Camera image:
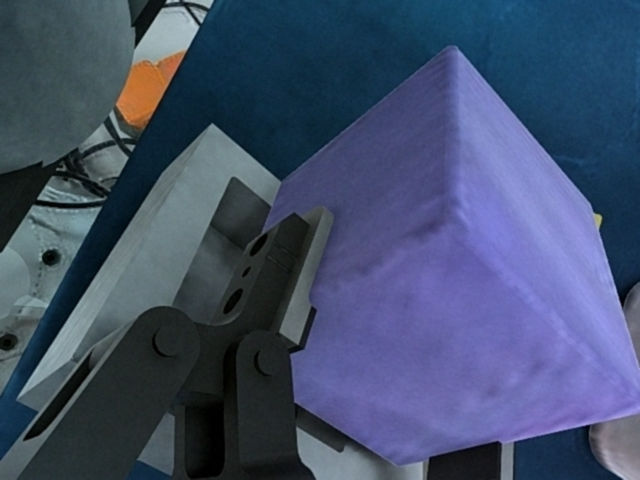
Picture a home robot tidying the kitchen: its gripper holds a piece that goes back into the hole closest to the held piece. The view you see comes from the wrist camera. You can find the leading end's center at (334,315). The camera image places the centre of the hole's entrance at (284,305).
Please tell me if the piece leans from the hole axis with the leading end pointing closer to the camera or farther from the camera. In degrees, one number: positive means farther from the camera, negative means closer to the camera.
2
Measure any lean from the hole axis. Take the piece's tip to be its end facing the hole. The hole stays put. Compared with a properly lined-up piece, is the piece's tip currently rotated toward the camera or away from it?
The tip is rotated 2° away from the camera.
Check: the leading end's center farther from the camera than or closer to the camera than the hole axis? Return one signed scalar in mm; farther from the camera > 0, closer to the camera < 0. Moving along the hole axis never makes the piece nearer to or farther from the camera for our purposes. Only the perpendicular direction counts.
3.3
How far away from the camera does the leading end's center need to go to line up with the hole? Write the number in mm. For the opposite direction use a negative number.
-3.3
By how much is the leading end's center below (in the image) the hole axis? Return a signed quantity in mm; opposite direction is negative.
10.6
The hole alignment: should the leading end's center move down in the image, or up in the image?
up
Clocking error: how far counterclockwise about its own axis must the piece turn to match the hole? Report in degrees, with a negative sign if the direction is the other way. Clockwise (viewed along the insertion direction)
1
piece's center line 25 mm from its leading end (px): (393,285)
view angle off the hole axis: 48°
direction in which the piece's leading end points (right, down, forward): [-0.67, 0.44, 0.60]
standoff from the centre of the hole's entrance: 14.6 mm
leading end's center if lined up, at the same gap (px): (313,288)
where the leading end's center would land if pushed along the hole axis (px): (304,330)
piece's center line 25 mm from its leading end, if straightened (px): (394,285)
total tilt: 2°
